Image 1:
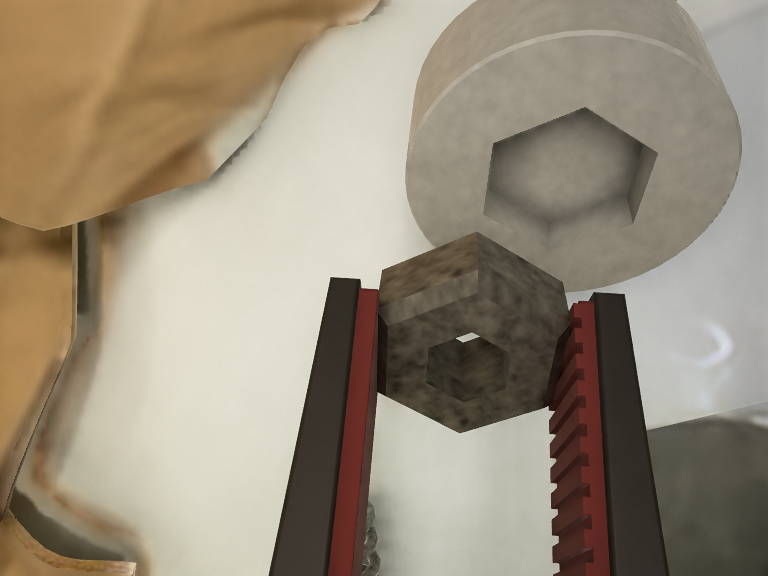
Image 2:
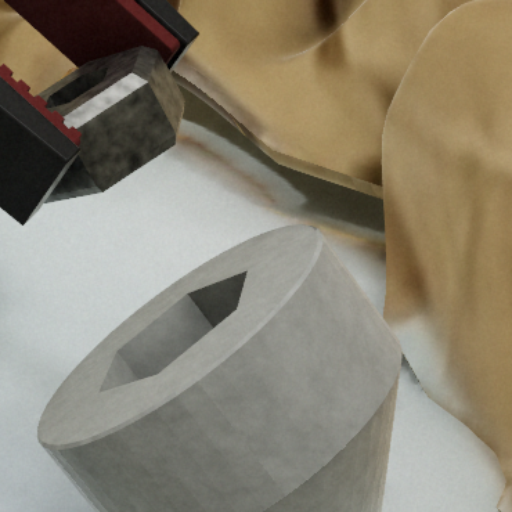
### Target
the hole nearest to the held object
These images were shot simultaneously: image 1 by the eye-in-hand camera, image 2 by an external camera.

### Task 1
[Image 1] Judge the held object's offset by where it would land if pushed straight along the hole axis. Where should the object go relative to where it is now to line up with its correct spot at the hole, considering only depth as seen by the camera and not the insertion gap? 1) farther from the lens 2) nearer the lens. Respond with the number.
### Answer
2

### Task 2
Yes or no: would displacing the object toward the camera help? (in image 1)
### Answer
Yes

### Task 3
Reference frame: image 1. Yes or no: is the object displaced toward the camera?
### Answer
No

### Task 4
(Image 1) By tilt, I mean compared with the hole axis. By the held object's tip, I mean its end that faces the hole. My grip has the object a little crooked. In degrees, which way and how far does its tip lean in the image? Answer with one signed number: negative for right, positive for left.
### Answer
2.3°

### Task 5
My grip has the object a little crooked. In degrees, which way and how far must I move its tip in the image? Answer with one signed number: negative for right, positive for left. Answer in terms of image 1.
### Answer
-2.3°

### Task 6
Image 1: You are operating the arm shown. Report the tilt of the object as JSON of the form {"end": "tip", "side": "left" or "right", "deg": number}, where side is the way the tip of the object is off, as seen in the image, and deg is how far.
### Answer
{"end": "tip", "side": "left", "deg": 2.3}

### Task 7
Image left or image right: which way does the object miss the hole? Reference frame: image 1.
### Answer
Image left

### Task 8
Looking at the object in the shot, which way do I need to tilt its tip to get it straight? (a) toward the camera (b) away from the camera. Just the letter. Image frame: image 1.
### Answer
a

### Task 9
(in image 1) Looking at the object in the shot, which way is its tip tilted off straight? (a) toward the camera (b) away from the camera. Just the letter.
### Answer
b
